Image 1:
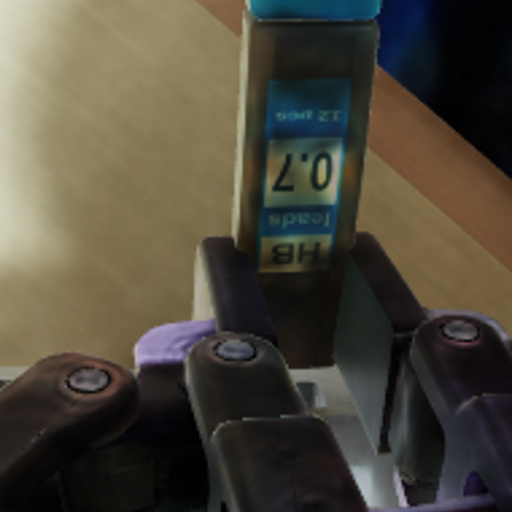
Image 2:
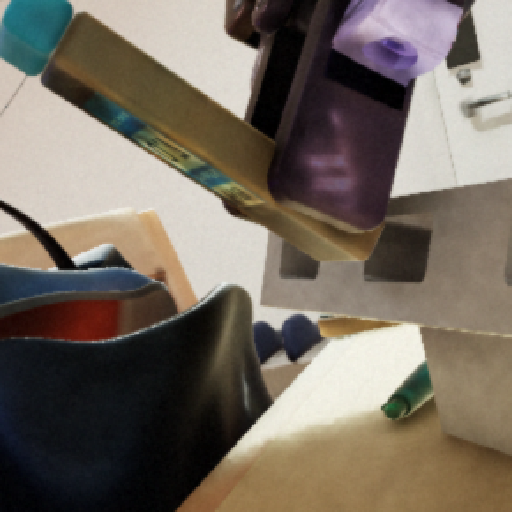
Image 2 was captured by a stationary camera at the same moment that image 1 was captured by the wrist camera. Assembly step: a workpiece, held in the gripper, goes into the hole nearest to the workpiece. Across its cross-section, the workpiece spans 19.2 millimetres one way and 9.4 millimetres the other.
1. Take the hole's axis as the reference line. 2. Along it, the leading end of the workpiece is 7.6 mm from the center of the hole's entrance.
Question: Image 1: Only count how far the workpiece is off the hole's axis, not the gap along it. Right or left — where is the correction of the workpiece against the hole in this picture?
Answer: Left
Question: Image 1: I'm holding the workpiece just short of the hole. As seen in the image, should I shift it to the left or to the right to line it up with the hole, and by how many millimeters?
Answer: To the left, 3.3 mm
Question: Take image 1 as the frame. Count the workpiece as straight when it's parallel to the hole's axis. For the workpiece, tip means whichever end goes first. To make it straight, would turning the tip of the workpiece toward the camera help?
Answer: Yes
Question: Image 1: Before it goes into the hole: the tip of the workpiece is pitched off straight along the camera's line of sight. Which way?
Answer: Away from the lens
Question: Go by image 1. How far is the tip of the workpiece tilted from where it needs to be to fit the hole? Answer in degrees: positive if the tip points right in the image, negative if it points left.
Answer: -2°
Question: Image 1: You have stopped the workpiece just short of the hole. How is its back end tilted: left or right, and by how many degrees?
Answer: Right, 2°
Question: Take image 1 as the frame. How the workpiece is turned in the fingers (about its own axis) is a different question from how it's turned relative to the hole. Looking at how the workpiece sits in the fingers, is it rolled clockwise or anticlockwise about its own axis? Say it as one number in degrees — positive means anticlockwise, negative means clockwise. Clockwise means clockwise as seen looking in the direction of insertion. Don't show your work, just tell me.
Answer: -1
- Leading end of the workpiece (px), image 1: x=279, y=356
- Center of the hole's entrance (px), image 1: x=258, y=395
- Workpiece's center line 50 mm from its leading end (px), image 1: x=304, y=105
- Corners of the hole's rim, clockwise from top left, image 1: x=192, y=383, x=315, y=381, x=329, y=407, x=197, y=410
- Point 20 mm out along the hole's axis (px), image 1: x=264, y=290
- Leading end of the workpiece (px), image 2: x=353, y=243
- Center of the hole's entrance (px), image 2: x=395, y=249
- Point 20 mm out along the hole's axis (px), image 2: x=304, y=233
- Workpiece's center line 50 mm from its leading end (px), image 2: x=135, y=98
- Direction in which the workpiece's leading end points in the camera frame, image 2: [0.81, 0.45, 0.37]
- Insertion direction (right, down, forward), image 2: [0.93, 0.10, 0.36]
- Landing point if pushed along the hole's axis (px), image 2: x=386, y=248
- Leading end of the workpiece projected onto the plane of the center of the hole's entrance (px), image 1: x=277, y=395
